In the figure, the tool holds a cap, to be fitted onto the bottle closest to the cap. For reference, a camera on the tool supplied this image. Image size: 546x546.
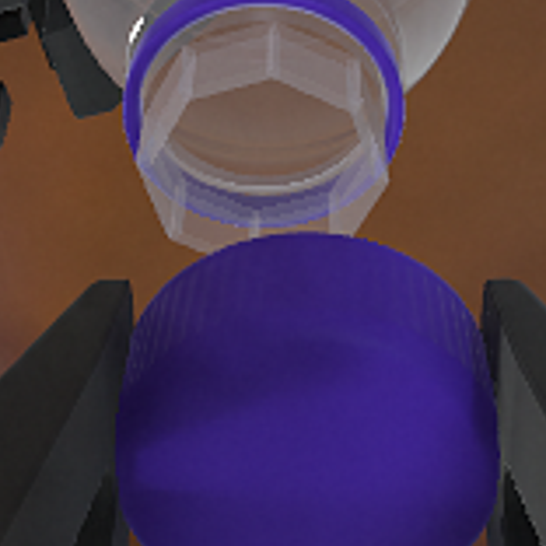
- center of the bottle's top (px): [263, 173]
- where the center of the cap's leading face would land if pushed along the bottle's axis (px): [303, 197]
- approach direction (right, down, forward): [-0.01, -0.44, 0.90]
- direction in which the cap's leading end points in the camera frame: [0.00, -0.42, 0.91]
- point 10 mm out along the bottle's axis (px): [261, 241]
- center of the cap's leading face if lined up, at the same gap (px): [258, 349]

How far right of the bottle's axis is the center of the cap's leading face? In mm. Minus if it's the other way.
3.9

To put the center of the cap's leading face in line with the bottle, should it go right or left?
left
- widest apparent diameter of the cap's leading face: 360 px
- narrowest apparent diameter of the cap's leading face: 274 px

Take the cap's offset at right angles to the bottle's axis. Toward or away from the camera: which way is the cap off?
Away from the camera
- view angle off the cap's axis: 44 deg
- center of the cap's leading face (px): [306, 375]
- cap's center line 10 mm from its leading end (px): [307, 471]
